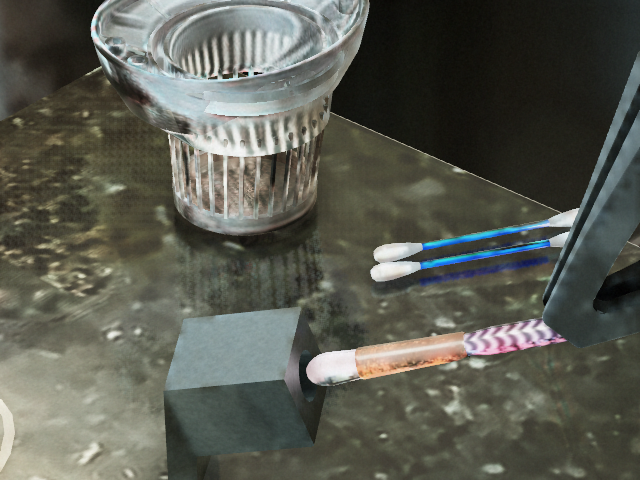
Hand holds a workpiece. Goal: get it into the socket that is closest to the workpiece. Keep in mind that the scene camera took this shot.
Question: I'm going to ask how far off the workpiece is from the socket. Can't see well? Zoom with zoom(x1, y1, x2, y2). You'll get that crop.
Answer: zoom(260, 320, 410, 470)
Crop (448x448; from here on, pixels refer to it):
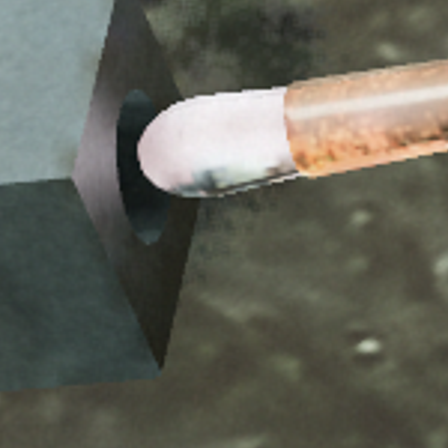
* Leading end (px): (139, 158)
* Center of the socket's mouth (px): (143, 166)
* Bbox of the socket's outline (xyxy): [116, 89, 169, 243]
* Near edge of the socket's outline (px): (116, 169)
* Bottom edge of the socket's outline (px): (150, 244)
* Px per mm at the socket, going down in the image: 10.6
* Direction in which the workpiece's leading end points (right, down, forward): [-0.95, 0.18, 0.26]
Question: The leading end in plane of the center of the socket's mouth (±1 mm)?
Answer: Yes
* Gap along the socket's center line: 0.08 cm
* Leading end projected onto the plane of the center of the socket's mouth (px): (131, 159)
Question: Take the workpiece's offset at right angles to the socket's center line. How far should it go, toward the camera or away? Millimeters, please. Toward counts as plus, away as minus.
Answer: -3.1 mm
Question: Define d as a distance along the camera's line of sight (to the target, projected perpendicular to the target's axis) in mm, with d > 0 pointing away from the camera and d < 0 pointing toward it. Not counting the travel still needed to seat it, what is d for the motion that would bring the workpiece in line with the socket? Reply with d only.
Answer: 3.1
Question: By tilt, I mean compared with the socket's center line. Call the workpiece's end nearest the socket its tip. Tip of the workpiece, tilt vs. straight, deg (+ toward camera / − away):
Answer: 3.8°
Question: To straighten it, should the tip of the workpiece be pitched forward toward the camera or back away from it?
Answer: The tip should be pitched back away from the camera.
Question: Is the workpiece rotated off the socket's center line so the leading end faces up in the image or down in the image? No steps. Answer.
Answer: Down
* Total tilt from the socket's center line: 5.7 degrees
